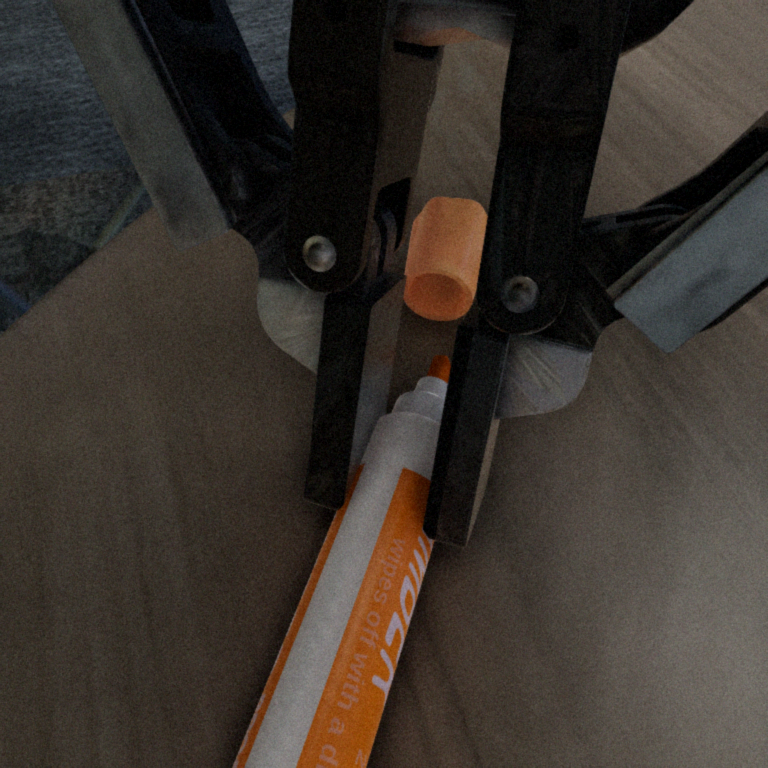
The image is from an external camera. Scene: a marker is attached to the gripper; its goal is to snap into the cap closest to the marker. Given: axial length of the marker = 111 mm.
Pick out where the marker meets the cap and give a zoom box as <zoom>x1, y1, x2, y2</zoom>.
<zoom>310, 230, 570, 490</zoom>
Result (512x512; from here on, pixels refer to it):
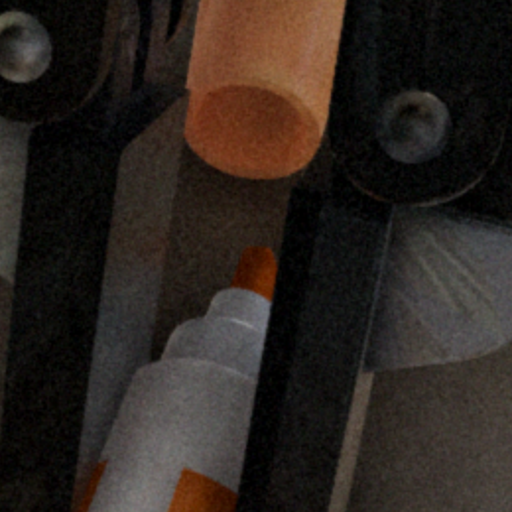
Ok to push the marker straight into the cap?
No. Tilt the marker's back end 5° to the right, pivoting on its leading end. Move the marker 4.8 mm to the left. Then slide it straight in.
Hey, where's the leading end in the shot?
(263, 259)
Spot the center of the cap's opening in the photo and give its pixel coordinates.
(249, 130)
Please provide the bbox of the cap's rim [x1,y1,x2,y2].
[192, 86, 306, 171]
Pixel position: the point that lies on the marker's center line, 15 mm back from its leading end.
(222, 372)
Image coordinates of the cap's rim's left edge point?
(192, 116)
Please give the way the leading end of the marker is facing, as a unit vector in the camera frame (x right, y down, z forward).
[0.31, -0.76, 0.58]
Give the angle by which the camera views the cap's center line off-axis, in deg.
46°
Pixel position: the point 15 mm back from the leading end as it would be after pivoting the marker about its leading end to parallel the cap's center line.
(235, 375)
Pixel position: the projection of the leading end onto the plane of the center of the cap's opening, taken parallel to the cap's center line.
(289, 148)
